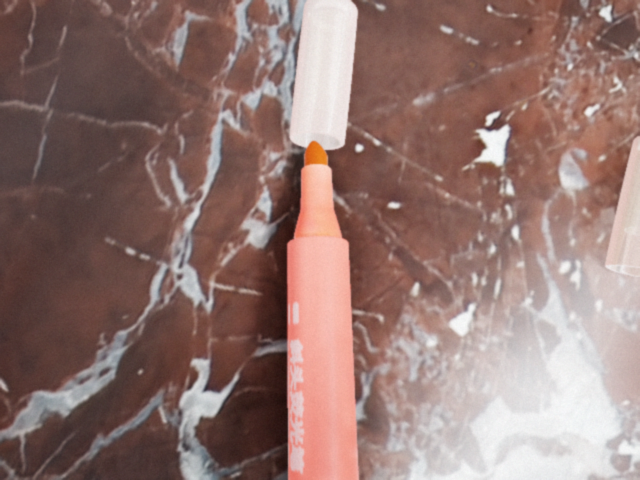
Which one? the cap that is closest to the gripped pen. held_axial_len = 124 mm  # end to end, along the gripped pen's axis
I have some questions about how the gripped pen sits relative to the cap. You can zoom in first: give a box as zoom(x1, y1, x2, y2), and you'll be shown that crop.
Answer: zoom(240, 90, 390, 240)
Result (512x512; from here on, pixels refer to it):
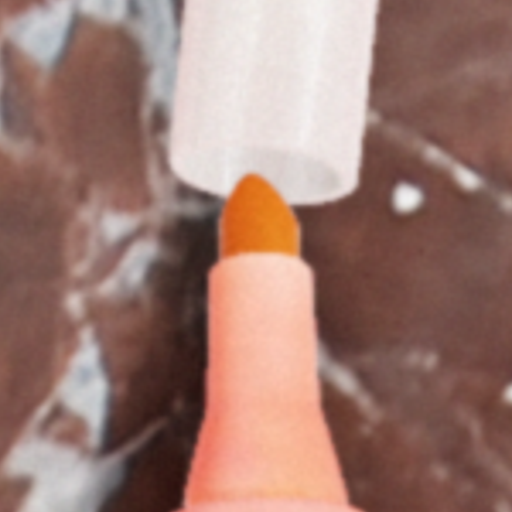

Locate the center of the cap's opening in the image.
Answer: (262, 174)

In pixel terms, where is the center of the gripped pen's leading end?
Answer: (258, 187)

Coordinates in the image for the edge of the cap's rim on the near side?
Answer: (265, 149)

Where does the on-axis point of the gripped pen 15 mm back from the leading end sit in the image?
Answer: (262, 374)

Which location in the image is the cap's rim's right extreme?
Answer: (337, 183)

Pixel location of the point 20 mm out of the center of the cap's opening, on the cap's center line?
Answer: (235, 435)

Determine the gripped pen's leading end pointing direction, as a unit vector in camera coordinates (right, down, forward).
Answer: [-0.02, -0.97, 0.25]

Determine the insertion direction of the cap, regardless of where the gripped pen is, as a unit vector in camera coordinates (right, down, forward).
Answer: [0.10, -0.99, 0.09]

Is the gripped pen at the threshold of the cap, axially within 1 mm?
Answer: Yes

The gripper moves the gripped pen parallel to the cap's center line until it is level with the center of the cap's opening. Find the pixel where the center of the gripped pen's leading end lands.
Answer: (259, 175)

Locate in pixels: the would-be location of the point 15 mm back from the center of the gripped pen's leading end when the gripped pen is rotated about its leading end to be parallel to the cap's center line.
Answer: (237, 381)

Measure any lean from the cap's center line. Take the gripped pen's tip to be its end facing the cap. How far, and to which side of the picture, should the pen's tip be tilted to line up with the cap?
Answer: 7° to the right

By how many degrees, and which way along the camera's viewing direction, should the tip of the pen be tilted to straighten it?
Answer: 10° toward the camera

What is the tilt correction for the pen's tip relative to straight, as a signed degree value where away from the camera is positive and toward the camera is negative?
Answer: -10°
